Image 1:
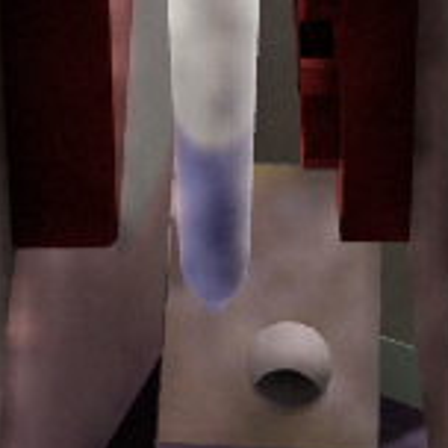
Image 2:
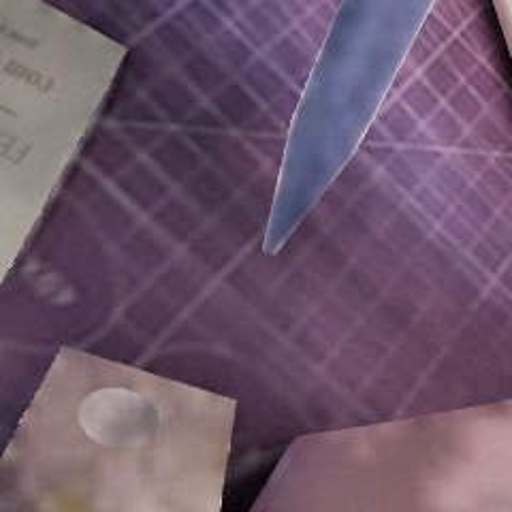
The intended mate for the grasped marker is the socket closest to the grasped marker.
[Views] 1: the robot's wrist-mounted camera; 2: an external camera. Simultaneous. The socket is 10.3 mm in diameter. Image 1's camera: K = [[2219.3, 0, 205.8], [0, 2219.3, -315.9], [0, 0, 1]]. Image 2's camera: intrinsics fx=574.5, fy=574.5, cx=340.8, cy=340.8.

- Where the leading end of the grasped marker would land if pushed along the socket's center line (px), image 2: [185, 423]
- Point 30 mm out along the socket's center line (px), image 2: [189, 235]
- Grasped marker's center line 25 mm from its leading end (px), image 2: [376, 24]
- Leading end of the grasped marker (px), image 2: [269, 250]
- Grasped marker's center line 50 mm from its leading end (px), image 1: [214, 138]
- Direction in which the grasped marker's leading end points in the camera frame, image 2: [-0.44, 0.70, 0.56]
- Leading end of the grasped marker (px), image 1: [214, 307]
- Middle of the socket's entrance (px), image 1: [289, 365]
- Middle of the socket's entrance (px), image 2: [120, 417]
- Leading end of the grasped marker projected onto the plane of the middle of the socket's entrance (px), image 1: [216, 380]
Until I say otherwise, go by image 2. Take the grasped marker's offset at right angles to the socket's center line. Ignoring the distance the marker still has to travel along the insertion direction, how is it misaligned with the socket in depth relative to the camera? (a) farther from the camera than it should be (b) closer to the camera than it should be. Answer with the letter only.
a
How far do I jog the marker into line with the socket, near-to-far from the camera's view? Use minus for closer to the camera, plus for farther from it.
-3 mm
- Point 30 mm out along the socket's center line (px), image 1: [294, 293]
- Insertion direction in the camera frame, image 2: [-0.45, 0.71, 0.55]
